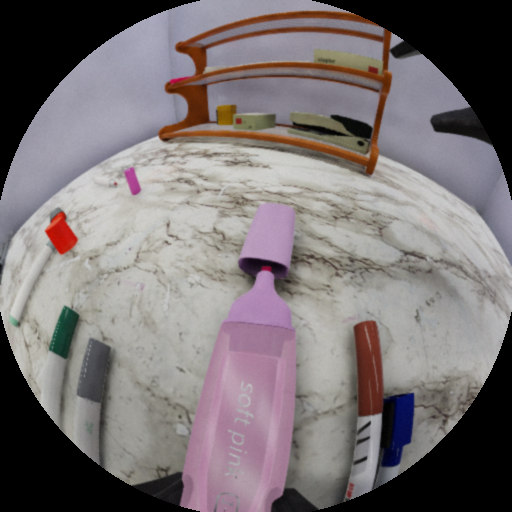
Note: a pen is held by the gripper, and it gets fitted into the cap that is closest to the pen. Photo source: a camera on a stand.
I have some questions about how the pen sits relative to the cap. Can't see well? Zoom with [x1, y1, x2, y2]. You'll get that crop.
[220, 230, 330, 340]
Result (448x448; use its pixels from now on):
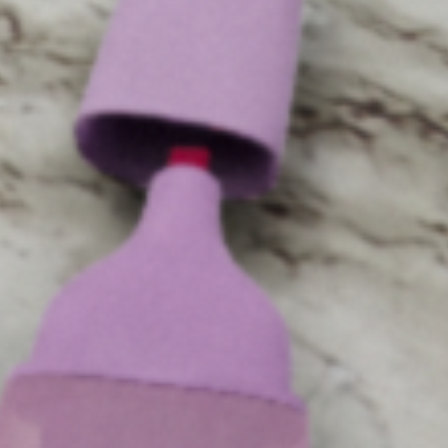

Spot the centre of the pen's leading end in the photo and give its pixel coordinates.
(190, 148)

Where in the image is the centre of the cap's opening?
(175, 158)

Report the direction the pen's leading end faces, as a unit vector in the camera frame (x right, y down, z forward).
[0.13, -0.66, 0.74]

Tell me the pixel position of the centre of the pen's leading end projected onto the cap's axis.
(173, 166)

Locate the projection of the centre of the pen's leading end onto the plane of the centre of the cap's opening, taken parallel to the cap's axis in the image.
(192, 140)

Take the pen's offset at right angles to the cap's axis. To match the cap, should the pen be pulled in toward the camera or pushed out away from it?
Pushed out

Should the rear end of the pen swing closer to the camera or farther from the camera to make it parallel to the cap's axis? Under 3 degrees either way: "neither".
farther

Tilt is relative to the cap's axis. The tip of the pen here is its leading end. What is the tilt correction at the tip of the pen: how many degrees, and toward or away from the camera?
10° toward the camera

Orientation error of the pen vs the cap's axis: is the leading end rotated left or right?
left

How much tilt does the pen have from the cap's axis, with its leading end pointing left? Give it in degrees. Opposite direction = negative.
4
